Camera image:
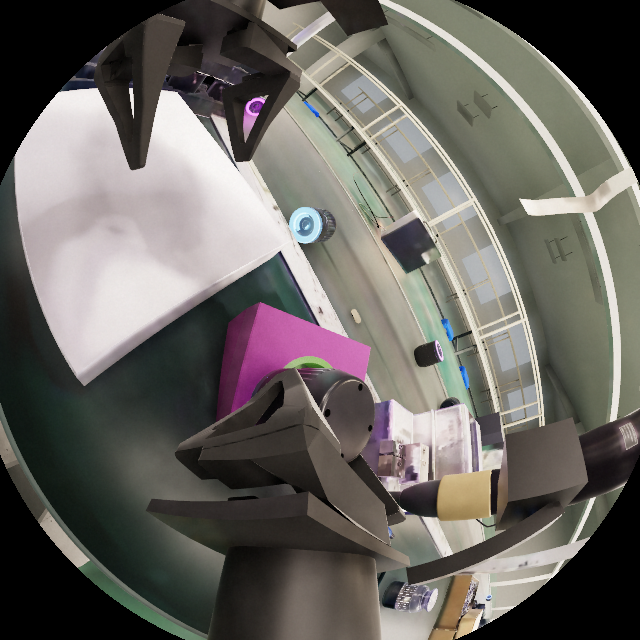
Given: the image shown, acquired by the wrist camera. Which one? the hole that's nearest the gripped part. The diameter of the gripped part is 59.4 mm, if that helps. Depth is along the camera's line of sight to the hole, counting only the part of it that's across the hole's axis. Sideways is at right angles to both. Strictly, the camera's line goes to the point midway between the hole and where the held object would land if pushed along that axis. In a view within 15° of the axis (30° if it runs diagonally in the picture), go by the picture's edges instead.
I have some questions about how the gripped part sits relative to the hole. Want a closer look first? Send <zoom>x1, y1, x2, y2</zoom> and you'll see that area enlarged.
<zoom>170, 330, 420, 580</zoom>
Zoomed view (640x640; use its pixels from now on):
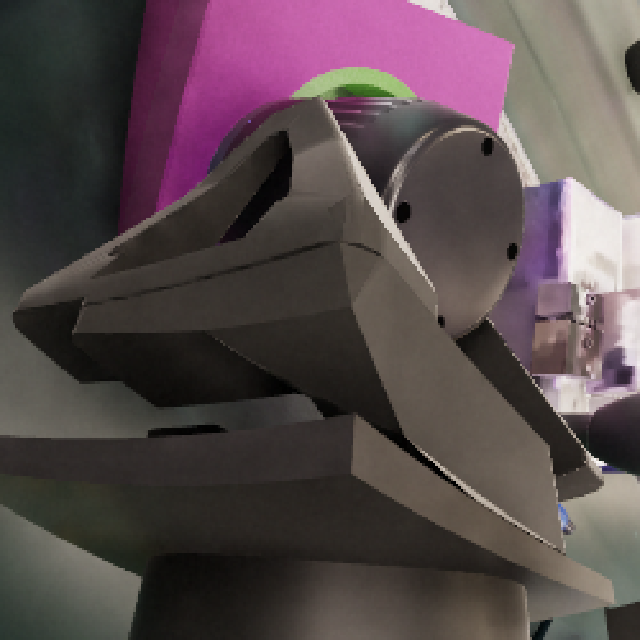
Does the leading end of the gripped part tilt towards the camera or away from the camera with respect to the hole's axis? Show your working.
If it were straight, the gripped part would be seen about 30° from end-on
It's seen about 37° from end-on
Its tail end leans 37 - 30 = 7° away from the camera, so its leading end points towards the camera
Answer: Towards
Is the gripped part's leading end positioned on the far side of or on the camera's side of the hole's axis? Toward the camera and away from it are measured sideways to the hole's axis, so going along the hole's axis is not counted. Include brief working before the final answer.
Leading end at (288, 195), hole at (355, 174)
Gap along the axis ≈ 9.3 mm
Pushed straight in, it lands at (274, 189)
Its miss has a component of 70.7 px towards the camera
Scale that way ≈ 2.73 px/mm
Offset = 70.7 / 2.73 = 25.9 mm
Answer: Camera's side
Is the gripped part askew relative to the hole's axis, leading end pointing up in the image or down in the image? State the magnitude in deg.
5 degrees down
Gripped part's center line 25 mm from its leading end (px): (344, 209)
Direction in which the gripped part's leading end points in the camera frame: [-0.70, 0.13, 0.71]
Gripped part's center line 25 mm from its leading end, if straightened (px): (333, 215)
